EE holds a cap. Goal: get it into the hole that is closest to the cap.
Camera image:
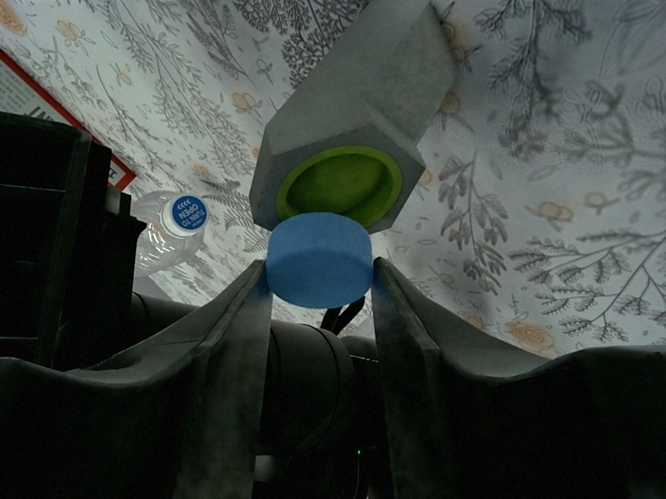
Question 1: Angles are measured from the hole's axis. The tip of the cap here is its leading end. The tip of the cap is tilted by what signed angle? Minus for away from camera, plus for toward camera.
-4°
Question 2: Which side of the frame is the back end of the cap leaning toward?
Left
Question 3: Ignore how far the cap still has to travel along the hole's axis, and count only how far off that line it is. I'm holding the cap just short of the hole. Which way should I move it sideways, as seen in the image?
Right.
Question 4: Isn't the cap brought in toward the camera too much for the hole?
No
